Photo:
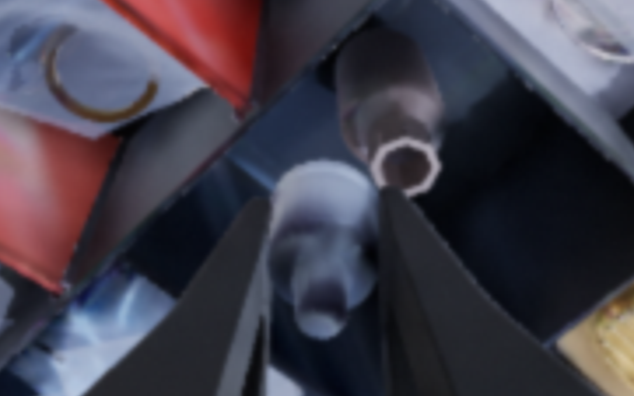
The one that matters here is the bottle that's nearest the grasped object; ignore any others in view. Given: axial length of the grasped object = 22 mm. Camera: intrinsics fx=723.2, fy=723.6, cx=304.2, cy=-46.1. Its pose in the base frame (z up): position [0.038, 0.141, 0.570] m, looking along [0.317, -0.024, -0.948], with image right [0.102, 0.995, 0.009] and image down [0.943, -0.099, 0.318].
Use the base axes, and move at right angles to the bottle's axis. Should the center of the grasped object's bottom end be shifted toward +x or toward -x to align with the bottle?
+x

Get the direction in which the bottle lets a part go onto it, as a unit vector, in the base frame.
[0.00, 0.00, -1.00]

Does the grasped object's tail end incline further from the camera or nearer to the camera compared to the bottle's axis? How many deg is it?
Nearer, 1°

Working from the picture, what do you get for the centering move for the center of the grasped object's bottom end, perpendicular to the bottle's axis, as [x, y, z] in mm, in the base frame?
[10.0, 14.3, 0.0]

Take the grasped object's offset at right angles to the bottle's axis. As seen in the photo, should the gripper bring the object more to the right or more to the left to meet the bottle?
It should bring it more to the right.

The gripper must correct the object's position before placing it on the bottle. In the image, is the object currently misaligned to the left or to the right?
To the left

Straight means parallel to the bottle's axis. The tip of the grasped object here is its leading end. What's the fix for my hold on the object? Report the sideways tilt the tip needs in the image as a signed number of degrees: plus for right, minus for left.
-3°

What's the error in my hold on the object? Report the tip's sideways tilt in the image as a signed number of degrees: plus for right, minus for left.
3°

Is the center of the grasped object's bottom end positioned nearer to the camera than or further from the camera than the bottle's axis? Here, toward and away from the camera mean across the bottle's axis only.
Nearer
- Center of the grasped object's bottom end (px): (326, 208)
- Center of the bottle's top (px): (405, 168)
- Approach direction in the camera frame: [-0.01, -0.32, 0.95]
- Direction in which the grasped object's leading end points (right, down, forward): [0.05, -0.31, 0.95]
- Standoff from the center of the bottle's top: 22.0 mm
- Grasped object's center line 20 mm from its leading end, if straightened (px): (332, 313)
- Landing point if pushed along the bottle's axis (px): (321, 127)
